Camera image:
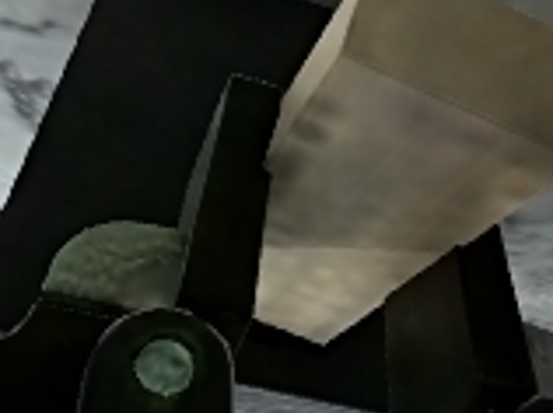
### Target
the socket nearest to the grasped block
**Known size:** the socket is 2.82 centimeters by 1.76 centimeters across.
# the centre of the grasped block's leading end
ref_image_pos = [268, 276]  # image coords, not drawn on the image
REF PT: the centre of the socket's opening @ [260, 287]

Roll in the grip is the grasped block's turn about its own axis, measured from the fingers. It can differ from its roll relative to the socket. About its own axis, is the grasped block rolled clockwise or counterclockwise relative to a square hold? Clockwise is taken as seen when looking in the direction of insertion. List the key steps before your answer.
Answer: Across its leading end, its midline runs from [198, 248] to [335, 303]
Square in the fingers, that would run from [195, 258] to [337, 293]
So it's rolled about 8° clockwise
=> clockwise
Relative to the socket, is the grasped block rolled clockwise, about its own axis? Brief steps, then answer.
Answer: Across its leading end, its midline runs from [198, 248] to [335, 303]
Matched to the socket, that would run from [195, 258] to [337, 293]
So it's rolled about 8° clockwise
=> yes
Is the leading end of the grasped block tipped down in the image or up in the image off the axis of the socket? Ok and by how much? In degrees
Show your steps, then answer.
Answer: Leading end at [268, 276]
50 mm back along its center line: [379, 155]
If it were straight, that would be at [380, 155]
The difference has a component of 0.7 px up in the image
At about 7.6 px/mm, that's 0.7 / 7.6 = 0.1 mm
Its back end leans asin(0.1 / 50) = 0° that way
=> 0 degrees
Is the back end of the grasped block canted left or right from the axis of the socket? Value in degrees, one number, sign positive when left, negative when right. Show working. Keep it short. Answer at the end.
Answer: Leading end at [268, 276]
50 mm back along its center line: [379, 155]
If it were straight, that would be at [380, 155]
The difference has a component of 0.9 px left
At about 7.77 px/mm, that's 0.9 / 7.77 = 0.1 mm
Its back end leans asin(0.1 / 50) = 0° that way
=> 0
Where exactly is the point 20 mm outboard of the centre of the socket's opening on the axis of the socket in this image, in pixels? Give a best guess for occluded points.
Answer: [294, 251]
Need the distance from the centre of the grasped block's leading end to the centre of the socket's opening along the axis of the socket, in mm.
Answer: 5.0 mm
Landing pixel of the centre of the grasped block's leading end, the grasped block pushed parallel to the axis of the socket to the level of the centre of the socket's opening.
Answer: [260, 284]
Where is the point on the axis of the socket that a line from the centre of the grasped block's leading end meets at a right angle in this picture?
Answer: [268, 279]
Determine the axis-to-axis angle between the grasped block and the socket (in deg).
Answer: 0 degrees
